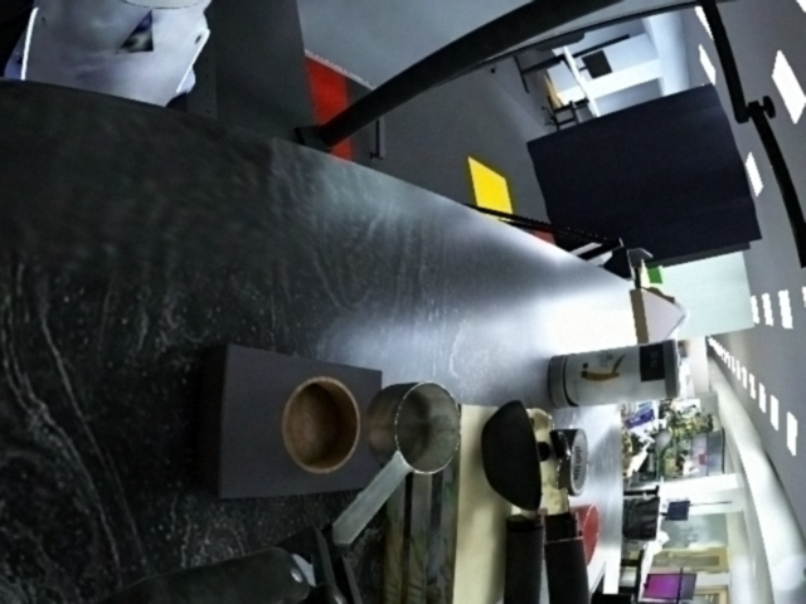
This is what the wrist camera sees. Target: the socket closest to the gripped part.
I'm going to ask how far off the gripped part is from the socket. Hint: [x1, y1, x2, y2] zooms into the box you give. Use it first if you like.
[260, 330, 480, 550]
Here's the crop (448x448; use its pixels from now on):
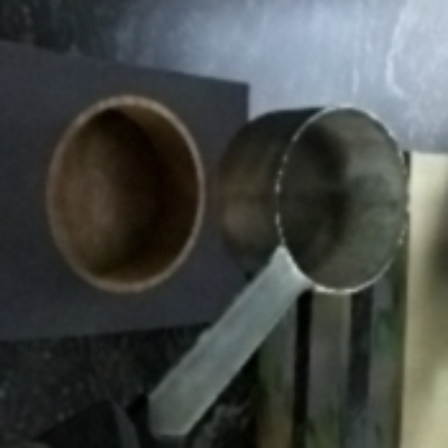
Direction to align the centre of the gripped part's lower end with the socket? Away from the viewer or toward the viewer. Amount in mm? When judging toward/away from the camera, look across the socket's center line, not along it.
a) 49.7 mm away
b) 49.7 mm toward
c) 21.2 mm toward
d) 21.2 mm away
c
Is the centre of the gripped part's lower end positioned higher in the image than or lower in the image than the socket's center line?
higher
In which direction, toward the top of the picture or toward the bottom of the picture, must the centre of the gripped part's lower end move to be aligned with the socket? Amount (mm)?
down, 2.1 mm
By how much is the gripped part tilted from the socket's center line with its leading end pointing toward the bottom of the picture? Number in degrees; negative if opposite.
0.2
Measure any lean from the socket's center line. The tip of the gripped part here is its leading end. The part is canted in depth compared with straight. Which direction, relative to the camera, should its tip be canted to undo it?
Toward the camera
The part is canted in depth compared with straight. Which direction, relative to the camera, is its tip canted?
Away from the camera
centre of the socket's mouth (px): [131, 194]
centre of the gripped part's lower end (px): [276, 197]
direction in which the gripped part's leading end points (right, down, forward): [-0.67, 0.21, 0.72]
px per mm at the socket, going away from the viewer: 3.2
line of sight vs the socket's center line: 37.4°
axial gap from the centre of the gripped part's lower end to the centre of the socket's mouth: 29.7 mm
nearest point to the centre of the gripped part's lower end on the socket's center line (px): [212, 202]
